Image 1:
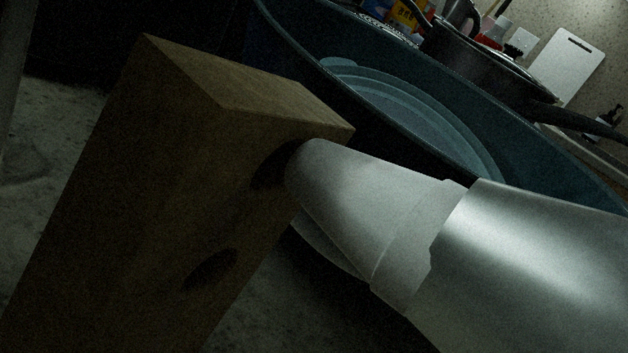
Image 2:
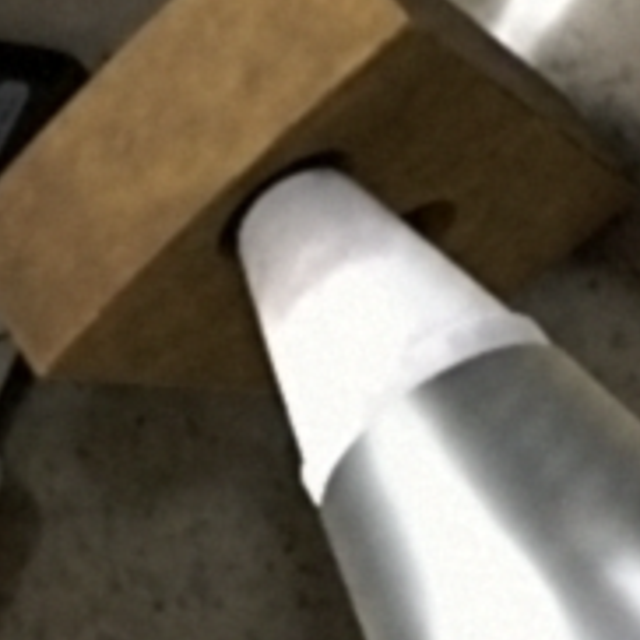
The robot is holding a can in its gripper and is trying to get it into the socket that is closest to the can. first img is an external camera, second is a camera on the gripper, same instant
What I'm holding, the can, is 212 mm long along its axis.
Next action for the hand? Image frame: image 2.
Swing the can's back end 2.4° right and 9.5° to the far side, pivoting on its leading end. Move the can 5.5 mm to the far side. Then push it straight in.
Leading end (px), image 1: (299, 161)
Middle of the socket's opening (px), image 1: (280, 169)
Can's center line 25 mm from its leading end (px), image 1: (370, 206)
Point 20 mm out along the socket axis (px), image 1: (328, 215)
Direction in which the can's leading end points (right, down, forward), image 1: [-0.78, -0.49, 0.40]
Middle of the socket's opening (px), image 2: (286, 206)
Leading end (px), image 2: (289, 205)
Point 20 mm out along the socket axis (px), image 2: (361, 308)
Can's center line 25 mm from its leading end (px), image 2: (372, 332)
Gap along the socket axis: 2.7 mm
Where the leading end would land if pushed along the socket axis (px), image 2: (279, 191)
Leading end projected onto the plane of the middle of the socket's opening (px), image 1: (292, 155)
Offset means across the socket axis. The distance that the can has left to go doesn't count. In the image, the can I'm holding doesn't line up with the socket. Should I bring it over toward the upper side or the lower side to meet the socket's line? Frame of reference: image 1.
lower
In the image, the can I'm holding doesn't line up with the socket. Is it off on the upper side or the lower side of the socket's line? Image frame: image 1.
upper
